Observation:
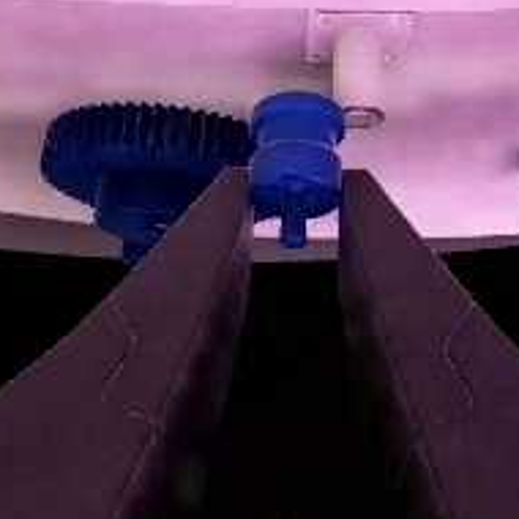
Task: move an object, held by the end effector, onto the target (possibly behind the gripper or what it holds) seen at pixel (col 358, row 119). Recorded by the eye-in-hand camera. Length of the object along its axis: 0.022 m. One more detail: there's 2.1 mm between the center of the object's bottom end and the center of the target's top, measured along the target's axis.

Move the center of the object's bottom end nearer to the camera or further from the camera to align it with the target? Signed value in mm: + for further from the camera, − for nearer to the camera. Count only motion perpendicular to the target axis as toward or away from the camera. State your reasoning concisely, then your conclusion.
Leading end at (298, 116), target at (358, 119)
Gap along the axis ≈ 2.1 mm
Pushed straight on, it lands at (298, 103)
Its miss has a component of 15.4 px nearer to the camera
Scale that way ≈ 2.55 px/mm
Offset = 15.4 / 2.55 = 6.0 mm
So: 6.0
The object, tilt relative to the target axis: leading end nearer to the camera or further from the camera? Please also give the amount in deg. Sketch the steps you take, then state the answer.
If it were straight, the object would be seen about 66° from end-on
It's seen about 54° from end-on
Its tail end leans 66 - 54 = 12° nearer to the camera, so its leading end points further from the camera
So: Further, 12°
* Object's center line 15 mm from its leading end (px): (294, 199)
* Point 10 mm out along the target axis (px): (359, 176)
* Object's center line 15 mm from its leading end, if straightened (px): (294, 208)
